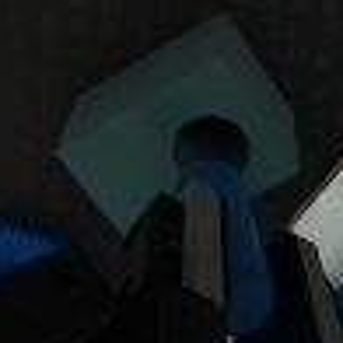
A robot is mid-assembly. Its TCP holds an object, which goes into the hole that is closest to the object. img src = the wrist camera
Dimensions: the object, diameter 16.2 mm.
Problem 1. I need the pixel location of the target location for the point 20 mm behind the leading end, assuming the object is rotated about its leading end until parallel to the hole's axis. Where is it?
[204, 237]

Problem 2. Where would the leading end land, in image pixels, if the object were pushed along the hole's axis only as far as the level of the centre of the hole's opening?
[210, 164]

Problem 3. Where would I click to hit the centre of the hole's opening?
[210, 151]

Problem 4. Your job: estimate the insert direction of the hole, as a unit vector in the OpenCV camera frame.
[0.01, -0.30, 0.95]

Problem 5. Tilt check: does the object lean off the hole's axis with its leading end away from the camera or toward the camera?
Away

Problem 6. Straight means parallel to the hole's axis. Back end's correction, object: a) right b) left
b

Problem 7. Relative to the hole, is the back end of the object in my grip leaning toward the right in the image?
Yes

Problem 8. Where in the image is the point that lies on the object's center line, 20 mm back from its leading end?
[217, 228]

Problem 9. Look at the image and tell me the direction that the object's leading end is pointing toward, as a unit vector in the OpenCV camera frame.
[-0.12, -0.19, 0.97]

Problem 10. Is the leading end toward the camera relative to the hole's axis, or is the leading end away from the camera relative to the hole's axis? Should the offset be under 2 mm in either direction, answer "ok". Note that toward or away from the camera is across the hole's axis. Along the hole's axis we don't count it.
Away

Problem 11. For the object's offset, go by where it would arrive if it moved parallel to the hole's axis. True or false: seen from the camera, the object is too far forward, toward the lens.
False
